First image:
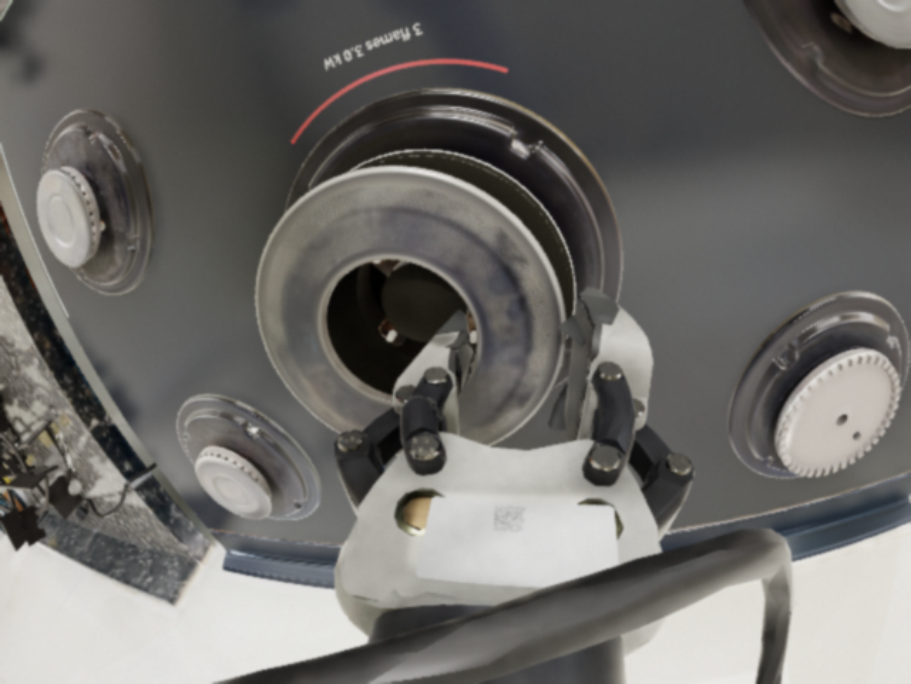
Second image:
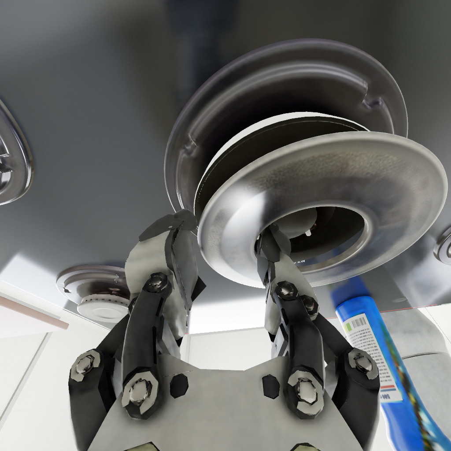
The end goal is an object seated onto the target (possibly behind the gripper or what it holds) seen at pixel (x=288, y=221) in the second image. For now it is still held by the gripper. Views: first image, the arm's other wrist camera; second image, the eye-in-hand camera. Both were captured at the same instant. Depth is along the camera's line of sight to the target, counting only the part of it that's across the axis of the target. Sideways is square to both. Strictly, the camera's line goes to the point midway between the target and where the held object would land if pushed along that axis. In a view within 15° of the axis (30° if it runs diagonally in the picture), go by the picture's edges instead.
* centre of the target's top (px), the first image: (423, 304)
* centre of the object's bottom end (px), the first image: (399, 332)
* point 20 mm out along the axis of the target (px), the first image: (411, 325)
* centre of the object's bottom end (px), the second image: (305, 240)
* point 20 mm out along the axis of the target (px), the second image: (295, 243)
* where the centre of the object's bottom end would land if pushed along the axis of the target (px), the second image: (296, 217)
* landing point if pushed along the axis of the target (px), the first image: (411, 310)

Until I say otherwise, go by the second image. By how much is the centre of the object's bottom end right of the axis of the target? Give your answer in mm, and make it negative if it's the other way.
6.4

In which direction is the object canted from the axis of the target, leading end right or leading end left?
right

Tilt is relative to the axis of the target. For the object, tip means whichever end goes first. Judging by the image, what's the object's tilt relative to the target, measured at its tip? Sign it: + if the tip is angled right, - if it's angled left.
2.1°

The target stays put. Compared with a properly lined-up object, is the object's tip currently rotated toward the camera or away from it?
The tip is rotated 1.9° toward the camera.

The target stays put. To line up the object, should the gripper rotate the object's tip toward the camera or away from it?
Rotate the tip 1.9° away from the camera.

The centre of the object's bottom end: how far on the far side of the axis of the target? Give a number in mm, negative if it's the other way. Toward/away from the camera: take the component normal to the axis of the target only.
-0.5

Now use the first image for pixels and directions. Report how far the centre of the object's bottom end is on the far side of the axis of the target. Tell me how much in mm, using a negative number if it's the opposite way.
5.6

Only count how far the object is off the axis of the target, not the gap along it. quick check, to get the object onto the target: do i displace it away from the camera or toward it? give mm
toward the camera, 5.6 mm
